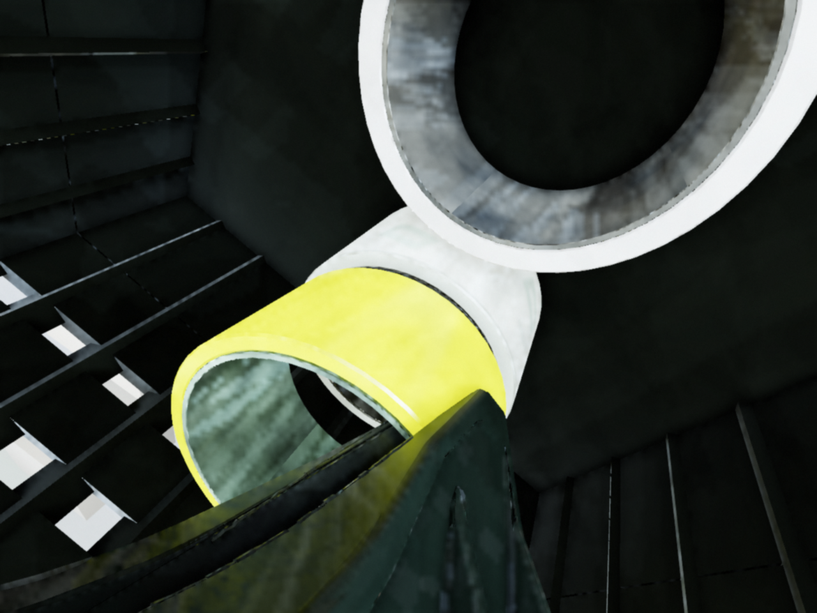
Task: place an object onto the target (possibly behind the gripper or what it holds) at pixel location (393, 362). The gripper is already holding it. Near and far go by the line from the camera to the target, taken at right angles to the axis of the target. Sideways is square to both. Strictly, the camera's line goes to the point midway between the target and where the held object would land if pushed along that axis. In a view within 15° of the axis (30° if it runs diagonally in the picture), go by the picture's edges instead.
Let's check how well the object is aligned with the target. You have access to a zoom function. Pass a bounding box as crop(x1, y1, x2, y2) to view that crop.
crop(200, 150, 600, 550)
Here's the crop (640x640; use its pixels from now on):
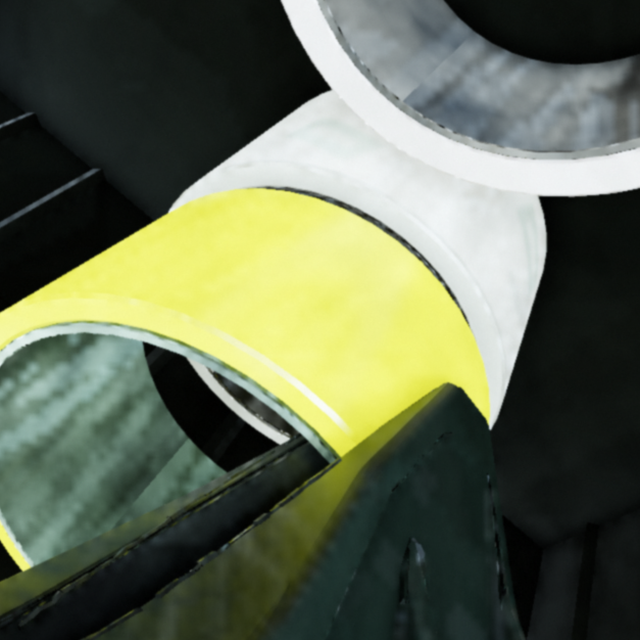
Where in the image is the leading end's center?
(286, 379)
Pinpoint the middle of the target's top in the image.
(310, 340)
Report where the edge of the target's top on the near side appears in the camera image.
(403, 211)
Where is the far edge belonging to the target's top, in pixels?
(248, 426)
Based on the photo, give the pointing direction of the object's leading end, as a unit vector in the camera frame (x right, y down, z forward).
[0.36, -0.40, 0.85]
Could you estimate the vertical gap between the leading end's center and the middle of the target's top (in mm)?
13 mm
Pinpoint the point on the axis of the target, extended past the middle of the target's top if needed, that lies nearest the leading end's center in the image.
(284, 376)
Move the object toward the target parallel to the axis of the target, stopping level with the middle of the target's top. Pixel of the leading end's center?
(311, 343)
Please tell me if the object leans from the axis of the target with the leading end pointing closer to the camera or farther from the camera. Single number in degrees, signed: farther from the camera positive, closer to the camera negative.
9
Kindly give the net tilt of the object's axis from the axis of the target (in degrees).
9°
